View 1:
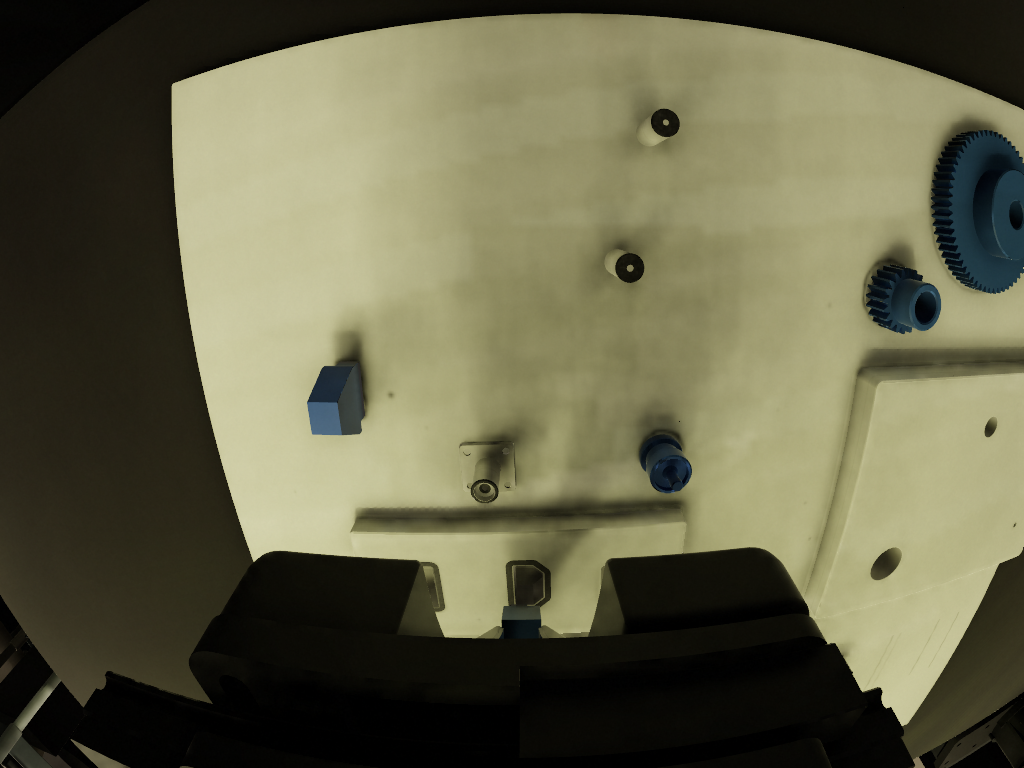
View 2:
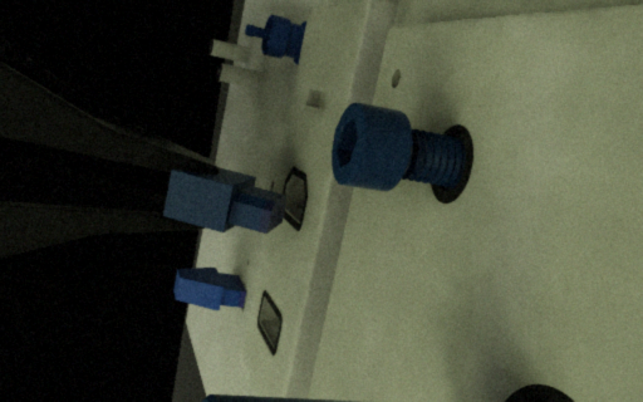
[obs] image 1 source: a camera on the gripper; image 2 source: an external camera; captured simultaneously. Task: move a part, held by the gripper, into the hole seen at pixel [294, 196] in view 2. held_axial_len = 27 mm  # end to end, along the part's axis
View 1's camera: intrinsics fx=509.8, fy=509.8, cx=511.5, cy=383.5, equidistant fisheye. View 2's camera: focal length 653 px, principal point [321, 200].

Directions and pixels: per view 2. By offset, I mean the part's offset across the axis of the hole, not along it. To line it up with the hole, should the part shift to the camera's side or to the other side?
the other side

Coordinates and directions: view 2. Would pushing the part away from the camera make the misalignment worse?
No

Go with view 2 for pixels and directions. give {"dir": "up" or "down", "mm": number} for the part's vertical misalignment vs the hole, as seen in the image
{"dir": "down", "mm": 5.1}

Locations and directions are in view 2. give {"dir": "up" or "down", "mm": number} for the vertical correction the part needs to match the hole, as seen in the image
{"dir": "up", "mm": 5.1}

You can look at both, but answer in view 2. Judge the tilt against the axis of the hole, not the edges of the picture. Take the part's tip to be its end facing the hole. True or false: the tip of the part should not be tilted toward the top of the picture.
False

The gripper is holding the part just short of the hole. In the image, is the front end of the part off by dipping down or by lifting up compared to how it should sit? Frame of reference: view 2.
down

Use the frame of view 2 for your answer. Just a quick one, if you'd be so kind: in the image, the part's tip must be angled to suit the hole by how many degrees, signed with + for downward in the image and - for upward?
-6°

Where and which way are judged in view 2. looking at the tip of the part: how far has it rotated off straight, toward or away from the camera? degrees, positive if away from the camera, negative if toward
-27°

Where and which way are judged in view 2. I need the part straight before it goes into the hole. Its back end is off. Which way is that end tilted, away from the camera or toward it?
Away from the camera.
